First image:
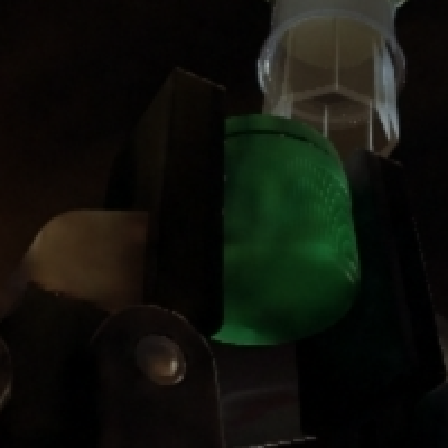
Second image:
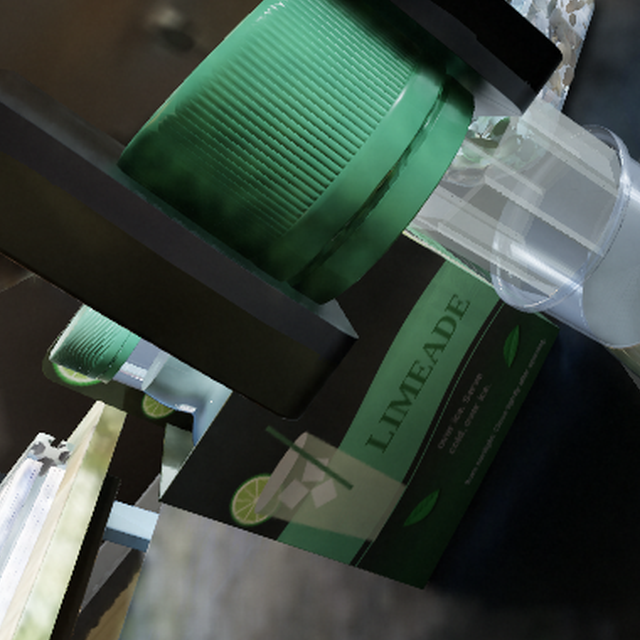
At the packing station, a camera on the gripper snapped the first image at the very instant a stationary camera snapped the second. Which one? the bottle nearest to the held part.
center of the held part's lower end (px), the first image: [255, 177]
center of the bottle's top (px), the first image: [329, 137]
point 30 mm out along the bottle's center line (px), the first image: [322, 308]
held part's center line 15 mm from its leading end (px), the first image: [259, 261]
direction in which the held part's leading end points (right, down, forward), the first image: [-0.06, -0.59, 0.81]
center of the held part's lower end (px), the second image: [392, 190]
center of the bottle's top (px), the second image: [462, 151]
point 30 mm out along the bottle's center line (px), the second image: [232, 4]
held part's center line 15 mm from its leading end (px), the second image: [270, 98]
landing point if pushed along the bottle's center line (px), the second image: [449, 223]
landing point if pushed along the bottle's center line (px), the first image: [260, 142]

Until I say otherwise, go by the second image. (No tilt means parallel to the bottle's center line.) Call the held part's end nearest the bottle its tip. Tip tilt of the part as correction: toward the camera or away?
As correction, the tip should be tilted 5° away from the camera.

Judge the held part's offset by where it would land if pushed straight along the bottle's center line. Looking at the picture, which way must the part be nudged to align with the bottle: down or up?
Up

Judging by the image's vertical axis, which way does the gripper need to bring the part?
Up

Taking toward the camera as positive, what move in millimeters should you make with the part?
-8 mm

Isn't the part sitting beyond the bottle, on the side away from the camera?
No

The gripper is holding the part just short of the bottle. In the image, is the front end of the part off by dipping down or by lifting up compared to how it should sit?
down

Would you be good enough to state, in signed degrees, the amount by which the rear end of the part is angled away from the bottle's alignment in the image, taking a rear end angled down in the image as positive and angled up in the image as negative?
-6°

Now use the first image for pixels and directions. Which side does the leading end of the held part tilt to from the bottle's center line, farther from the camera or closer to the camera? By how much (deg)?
1° farther

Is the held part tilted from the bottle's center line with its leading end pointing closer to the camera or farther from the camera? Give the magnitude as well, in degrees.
1° farther
